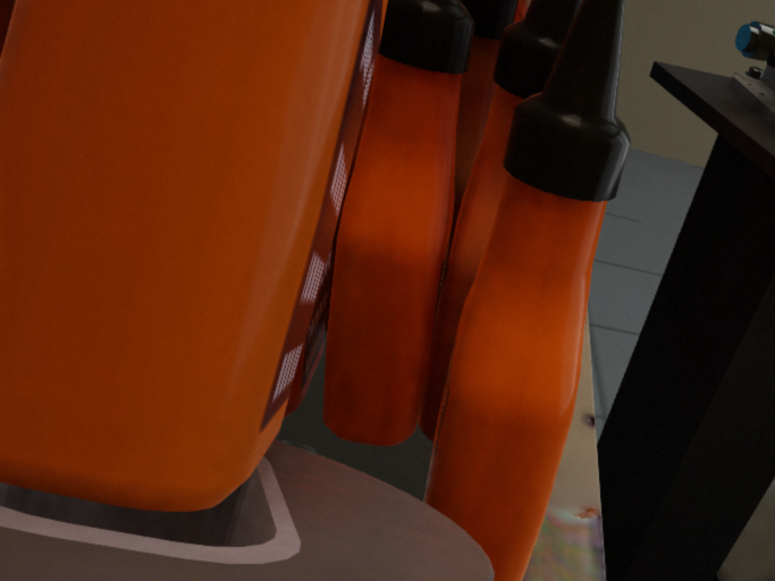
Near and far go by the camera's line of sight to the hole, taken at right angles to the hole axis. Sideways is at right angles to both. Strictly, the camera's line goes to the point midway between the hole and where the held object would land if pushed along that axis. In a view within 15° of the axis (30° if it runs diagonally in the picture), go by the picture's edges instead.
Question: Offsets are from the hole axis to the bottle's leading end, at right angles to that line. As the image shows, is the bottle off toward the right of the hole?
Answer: No
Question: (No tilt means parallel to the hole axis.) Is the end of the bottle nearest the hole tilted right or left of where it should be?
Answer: right
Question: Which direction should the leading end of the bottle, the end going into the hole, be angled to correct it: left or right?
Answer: left
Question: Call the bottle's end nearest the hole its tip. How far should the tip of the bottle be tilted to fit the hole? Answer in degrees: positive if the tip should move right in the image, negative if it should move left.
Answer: -3°
